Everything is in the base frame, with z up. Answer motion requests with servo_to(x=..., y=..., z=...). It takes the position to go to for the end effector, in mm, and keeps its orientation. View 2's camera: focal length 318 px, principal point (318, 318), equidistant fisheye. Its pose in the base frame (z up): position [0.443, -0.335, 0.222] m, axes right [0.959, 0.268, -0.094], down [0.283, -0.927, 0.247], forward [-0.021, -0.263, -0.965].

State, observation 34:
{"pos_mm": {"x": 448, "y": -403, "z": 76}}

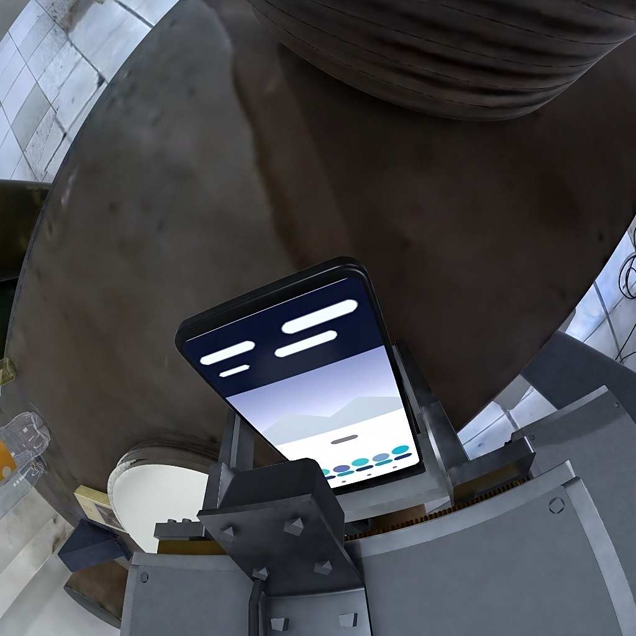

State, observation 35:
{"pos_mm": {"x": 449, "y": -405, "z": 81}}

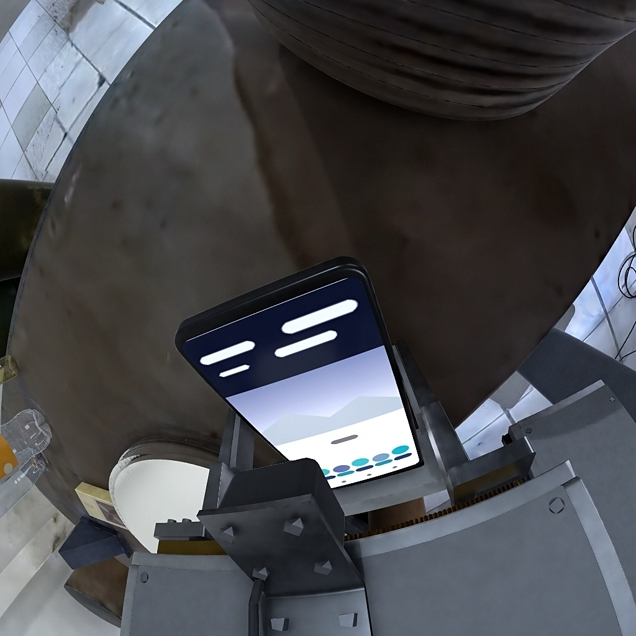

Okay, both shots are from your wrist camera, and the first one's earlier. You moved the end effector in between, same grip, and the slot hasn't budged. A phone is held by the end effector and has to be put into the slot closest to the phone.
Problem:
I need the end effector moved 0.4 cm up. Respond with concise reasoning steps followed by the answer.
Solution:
Now at {"x": 449, "y": -405, "z": 81}
Move by {"x": 0, "y": 0, "z": 4}
x: 449 + 0 = 449
y: -405 + 0 = -405
z: 81 + 4 = 85
Answer: servo_to(x=449, y=-405, z=85)
